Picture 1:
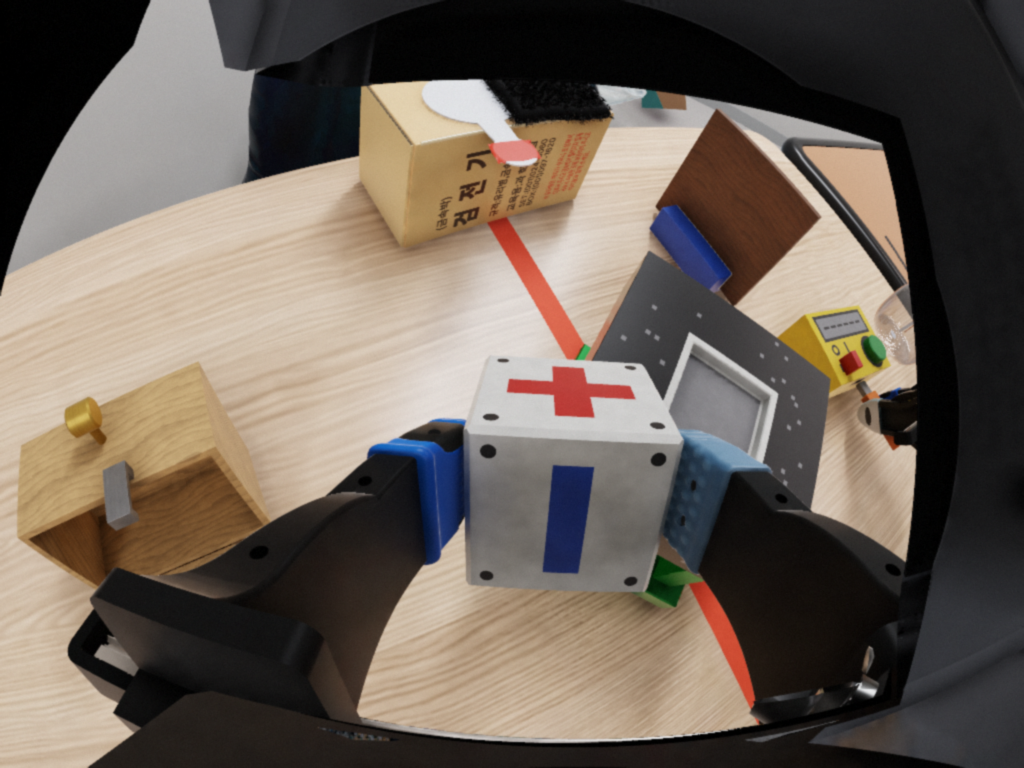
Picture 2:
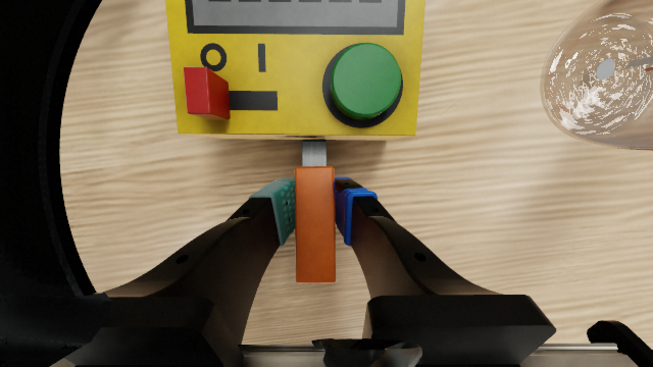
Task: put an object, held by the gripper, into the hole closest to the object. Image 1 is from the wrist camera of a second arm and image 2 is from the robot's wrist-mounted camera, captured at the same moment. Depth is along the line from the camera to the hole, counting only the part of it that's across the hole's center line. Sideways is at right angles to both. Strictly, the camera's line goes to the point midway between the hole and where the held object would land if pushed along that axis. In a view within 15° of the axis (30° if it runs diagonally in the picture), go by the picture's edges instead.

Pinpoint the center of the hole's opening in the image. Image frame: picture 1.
[858, 381]

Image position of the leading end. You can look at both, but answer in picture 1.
[859, 382]

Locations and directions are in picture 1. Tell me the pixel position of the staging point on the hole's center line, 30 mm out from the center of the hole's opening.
[871, 410]

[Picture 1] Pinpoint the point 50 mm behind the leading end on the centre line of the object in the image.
[888, 426]

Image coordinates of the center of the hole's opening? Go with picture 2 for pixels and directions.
[300, 136]

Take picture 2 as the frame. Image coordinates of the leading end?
[314, 139]

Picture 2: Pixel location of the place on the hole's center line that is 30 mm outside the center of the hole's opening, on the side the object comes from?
[301, 195]

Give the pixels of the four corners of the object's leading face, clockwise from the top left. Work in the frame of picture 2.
[301, 138], [326, 138], [326, 140], [302, 141]

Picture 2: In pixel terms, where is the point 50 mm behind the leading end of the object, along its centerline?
[315, 237]

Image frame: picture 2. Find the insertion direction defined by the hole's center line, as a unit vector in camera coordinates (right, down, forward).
[0.01, -0.99, -0.15]

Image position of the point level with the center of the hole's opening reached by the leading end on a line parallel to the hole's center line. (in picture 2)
[314, 137]

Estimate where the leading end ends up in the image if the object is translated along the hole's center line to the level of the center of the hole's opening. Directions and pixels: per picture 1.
[859, 381]

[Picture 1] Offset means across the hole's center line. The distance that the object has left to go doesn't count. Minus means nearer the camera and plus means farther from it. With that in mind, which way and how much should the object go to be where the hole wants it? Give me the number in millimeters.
-7.5 mm

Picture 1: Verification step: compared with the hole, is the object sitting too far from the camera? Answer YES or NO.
YES

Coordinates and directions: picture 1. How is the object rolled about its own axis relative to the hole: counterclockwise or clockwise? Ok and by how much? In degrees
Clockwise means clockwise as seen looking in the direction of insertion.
counterclockwise, 0.6°

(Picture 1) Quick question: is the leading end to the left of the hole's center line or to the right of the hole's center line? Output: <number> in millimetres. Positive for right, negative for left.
0.7

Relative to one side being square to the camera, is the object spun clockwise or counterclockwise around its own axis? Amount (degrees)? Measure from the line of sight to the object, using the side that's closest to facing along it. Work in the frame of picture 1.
Unclear from this view: somewhere between 13.0° counterclockwise and 51.0° counterclockwise. A closer look or another angle would help.

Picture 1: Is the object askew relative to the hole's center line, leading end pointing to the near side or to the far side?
far side

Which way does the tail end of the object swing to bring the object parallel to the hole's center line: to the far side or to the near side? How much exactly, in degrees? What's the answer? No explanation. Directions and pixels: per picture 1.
far side, 4.1°

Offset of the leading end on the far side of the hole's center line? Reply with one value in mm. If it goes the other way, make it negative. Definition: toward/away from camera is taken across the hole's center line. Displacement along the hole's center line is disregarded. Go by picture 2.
2.7
